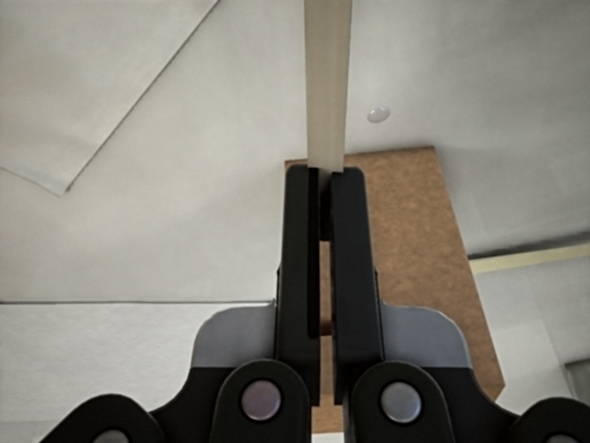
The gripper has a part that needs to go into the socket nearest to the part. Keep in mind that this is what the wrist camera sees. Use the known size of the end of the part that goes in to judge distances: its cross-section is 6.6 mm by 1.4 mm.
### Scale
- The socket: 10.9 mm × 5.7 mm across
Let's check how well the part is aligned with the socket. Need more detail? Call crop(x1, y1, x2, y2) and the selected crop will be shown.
crop(180, 80, 490, 390)
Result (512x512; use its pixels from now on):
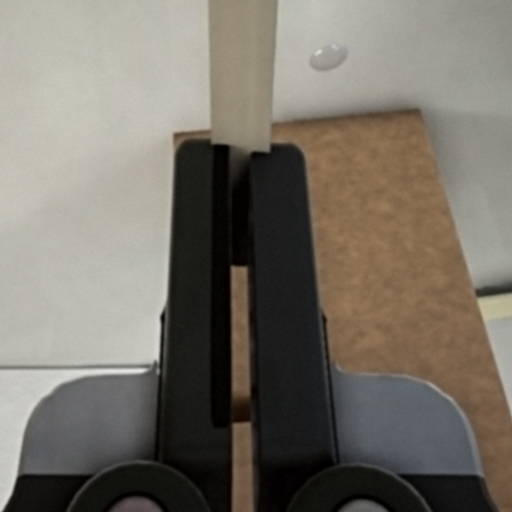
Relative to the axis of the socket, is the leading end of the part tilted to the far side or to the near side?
Near side
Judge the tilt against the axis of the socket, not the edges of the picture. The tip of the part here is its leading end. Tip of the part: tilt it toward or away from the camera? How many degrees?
Away, 3.0°
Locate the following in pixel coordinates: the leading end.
(238, 263)
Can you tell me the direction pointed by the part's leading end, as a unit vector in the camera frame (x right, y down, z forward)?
[0.03, 0.66, 0.75]
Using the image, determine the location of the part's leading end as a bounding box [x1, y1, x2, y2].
[217, 258, 260, 269]
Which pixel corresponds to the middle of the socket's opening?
(249, 406)
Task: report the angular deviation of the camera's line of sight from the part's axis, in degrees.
39.5 degrees
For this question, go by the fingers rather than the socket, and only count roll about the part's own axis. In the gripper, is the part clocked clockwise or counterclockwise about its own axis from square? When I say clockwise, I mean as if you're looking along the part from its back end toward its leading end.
Clockwise
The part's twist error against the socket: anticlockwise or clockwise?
The twist error is clockwise.
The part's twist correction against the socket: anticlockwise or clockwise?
The twist correction is anticlockwise.
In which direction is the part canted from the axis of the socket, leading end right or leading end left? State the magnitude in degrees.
Left, 4.9 degrees
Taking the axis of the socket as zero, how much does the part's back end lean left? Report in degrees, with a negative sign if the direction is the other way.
-4.9
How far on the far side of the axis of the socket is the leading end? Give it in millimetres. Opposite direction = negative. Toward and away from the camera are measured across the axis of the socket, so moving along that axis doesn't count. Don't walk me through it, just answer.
4.0
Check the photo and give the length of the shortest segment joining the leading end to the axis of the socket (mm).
4.1 mm
